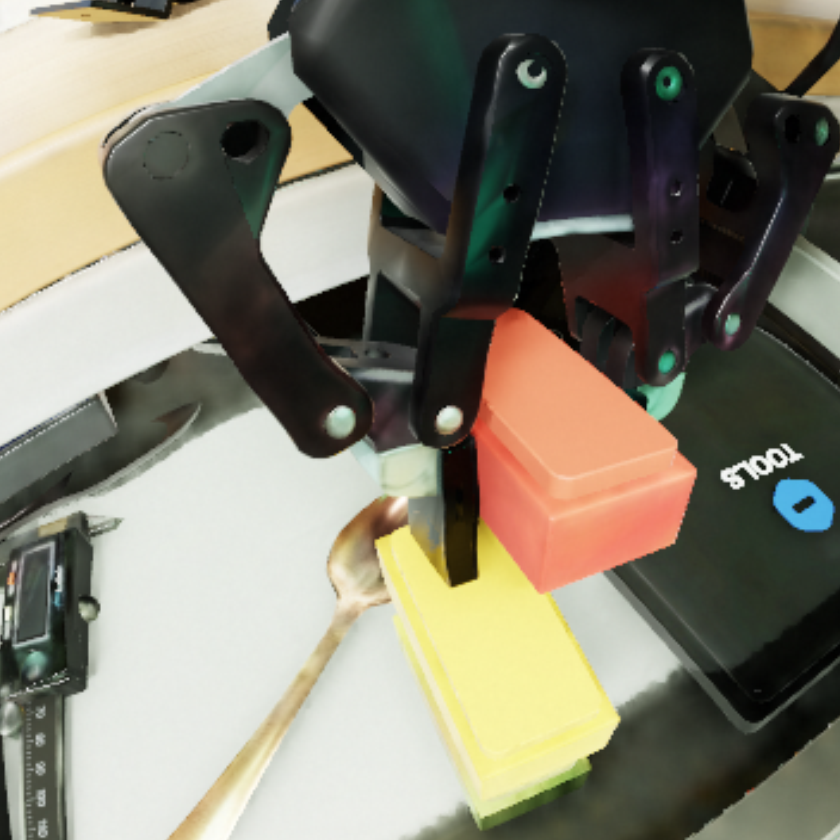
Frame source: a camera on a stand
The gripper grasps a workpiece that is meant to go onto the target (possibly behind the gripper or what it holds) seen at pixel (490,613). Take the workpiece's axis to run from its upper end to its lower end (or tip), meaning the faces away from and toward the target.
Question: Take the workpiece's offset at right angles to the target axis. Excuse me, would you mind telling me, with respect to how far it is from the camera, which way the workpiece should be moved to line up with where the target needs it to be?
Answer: Nearer the camera
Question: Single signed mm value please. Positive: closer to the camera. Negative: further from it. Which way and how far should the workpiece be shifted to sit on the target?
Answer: 26.2
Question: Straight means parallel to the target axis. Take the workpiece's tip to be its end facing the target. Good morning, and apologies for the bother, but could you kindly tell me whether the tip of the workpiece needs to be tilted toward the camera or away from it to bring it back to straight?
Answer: Away
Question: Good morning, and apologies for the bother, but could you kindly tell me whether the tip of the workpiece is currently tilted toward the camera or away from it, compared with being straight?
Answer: Toward
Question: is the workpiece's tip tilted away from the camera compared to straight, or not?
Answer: no
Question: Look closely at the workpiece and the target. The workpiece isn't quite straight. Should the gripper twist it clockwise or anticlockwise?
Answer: clockwise
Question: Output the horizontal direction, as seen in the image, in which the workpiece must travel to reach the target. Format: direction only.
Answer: left
